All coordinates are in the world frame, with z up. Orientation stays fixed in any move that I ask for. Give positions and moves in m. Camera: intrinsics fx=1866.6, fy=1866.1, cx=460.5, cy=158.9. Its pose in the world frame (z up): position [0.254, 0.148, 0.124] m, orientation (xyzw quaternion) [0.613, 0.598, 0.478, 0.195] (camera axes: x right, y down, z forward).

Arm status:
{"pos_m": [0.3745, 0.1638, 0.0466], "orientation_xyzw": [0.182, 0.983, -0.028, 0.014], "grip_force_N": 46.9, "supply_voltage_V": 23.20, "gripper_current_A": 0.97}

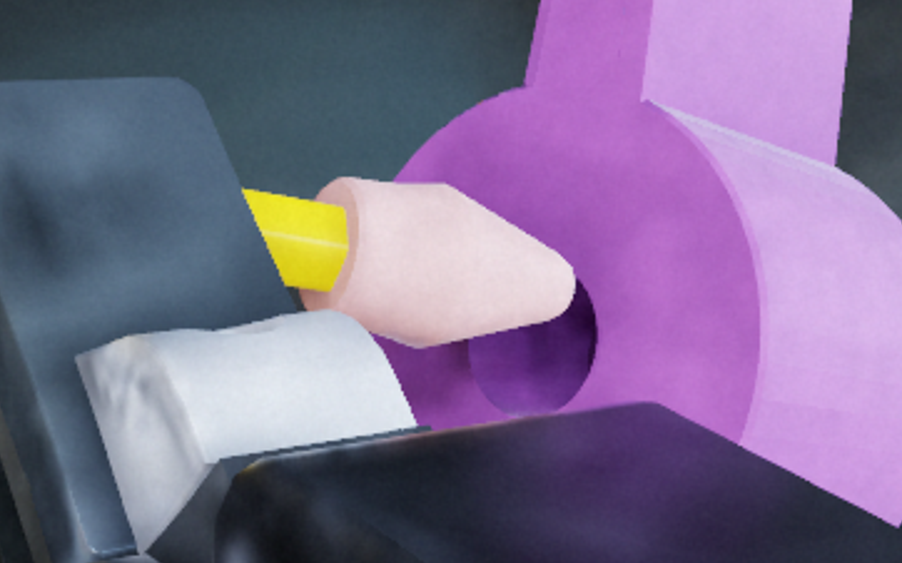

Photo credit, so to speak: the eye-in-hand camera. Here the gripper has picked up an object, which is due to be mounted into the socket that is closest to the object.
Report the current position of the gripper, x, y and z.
[0.3745, 0.1638, 0.0466]
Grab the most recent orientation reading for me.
[0.182, 0.983, -0.028, 0.014]
